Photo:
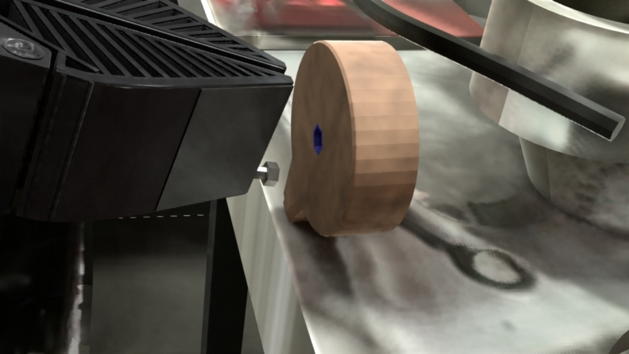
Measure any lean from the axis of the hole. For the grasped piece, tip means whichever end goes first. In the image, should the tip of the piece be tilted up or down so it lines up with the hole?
up

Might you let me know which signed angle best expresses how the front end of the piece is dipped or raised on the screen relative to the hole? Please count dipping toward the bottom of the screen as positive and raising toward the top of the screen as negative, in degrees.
+9°

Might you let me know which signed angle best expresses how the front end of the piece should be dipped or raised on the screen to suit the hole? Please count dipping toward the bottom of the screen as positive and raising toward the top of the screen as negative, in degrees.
-9°

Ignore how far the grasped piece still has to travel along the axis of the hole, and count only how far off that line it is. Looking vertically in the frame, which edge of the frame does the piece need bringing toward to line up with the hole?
The top edge

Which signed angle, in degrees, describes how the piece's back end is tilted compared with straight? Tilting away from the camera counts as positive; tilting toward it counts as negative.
-6°

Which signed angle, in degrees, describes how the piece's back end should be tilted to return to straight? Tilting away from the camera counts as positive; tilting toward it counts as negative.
+6°

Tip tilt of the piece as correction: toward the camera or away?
As correction, the tip should be tilted 6° toward the camera.

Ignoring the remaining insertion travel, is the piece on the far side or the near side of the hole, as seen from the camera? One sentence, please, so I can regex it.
It is on the near side.

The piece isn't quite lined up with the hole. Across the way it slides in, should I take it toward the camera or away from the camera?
away

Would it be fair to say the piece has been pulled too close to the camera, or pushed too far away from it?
pulled
